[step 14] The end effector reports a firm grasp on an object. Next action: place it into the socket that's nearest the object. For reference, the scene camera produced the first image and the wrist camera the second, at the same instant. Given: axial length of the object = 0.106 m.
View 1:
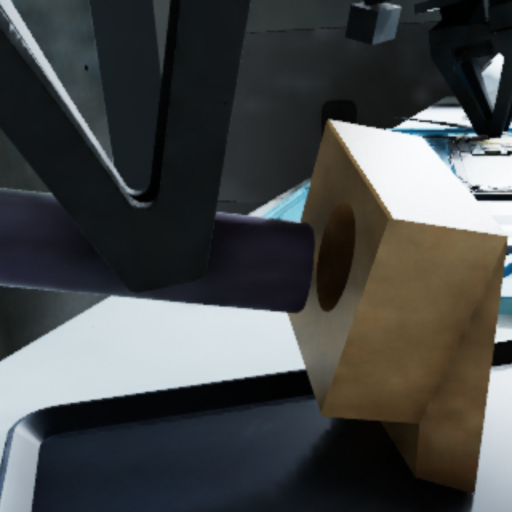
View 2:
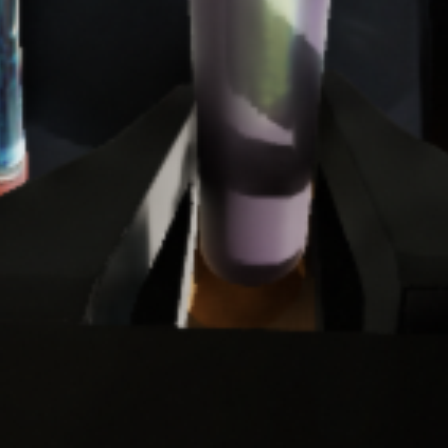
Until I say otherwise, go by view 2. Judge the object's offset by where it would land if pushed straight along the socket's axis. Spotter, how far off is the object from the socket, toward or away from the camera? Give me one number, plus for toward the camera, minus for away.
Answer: -2.7 mm

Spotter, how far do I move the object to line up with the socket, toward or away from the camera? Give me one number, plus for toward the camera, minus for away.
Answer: +2.7 mm

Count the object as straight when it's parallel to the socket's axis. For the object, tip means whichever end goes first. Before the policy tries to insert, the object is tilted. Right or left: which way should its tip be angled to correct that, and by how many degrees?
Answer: Right, 7 degrees

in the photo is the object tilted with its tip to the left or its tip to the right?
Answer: left

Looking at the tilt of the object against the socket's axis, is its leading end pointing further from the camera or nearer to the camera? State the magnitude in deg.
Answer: nearer, 2°
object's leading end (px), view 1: (306,269)
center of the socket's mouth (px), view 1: (334,258)
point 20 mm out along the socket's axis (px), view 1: (235,245)
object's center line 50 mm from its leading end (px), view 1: (48,244)
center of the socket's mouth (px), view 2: (239,272)
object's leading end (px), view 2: (251,241)
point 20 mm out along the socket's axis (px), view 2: (224,212)
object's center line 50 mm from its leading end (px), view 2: (257,33)
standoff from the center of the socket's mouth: 4.6 mm
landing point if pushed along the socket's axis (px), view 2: (254,254)
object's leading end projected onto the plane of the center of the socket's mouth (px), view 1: (327,272)

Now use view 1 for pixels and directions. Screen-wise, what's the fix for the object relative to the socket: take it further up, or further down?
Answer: Take it further up on the screen.

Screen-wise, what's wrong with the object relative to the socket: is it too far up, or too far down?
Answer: It's too far down on the screen.

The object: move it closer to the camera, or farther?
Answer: Closer

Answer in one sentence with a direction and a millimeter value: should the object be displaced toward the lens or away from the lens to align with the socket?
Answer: It should be displaced 2.9 mm toward the lens.
